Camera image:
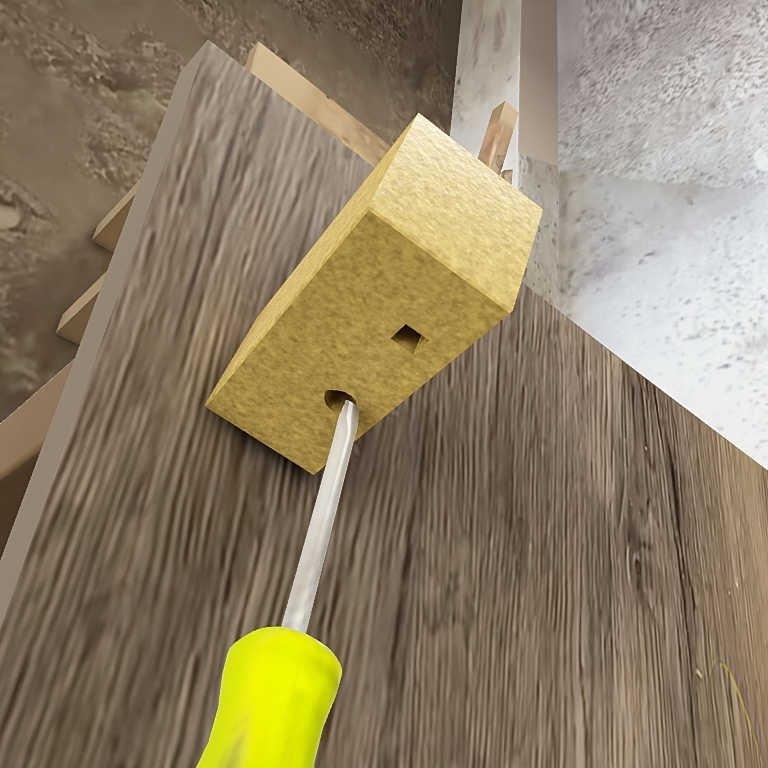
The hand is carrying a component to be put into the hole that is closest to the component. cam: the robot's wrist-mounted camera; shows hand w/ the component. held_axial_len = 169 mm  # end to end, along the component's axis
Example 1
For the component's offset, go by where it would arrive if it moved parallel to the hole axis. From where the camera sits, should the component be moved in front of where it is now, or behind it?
behind

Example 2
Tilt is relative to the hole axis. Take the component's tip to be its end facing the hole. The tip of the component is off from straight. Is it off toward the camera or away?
away

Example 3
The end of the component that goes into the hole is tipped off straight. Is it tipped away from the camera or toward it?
away

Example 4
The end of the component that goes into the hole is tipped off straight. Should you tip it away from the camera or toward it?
toward

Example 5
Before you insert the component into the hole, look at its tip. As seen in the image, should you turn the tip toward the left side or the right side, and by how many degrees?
The right side, 6 degrees

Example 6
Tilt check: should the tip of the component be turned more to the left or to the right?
right

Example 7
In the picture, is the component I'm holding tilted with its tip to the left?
Yes

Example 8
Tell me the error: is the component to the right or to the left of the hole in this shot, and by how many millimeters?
To the right, 3.1 millimeters

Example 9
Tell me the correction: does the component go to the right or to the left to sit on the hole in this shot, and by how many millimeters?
To the left, 3.1 millimeters

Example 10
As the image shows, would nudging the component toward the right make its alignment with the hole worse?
Yes
